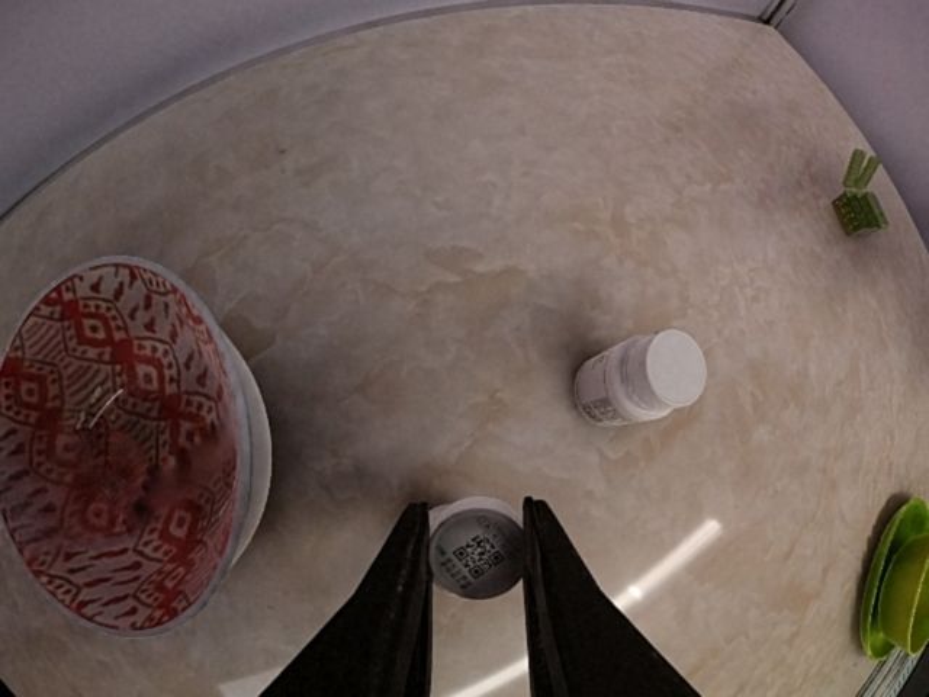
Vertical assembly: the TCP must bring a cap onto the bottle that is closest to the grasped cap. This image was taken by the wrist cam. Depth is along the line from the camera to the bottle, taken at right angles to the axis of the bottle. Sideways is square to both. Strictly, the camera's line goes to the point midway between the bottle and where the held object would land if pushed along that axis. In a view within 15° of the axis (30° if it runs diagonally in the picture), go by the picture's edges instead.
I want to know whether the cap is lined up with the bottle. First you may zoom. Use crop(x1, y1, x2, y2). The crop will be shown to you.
crop(390, 400, 600, 610)
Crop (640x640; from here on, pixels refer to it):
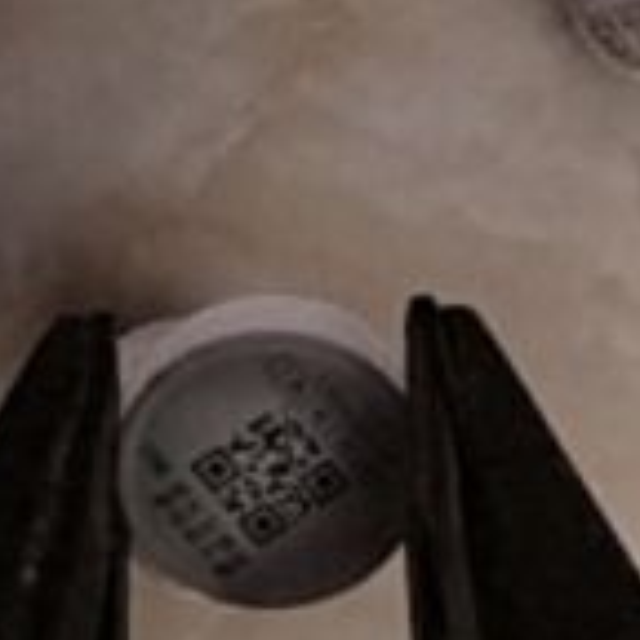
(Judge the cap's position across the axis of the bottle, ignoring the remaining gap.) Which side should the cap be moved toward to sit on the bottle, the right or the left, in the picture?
left
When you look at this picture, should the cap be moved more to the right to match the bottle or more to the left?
left
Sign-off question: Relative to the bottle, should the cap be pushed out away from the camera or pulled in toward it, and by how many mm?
Out away from the camera, 10 mm
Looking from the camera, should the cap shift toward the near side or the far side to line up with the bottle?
Far side
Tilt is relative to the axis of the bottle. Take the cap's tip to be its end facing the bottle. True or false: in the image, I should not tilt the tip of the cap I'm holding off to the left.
False
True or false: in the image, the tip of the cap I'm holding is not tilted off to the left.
True
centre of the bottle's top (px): [228, 508]
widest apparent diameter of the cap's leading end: 296 px
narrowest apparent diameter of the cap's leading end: 268 px
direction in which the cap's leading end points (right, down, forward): [0.05, 0.15, 0.99]
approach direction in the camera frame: [-0.14, 0.24, 0.96]
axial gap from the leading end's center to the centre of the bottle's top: 20 mm
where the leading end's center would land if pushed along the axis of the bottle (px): [239, 393]
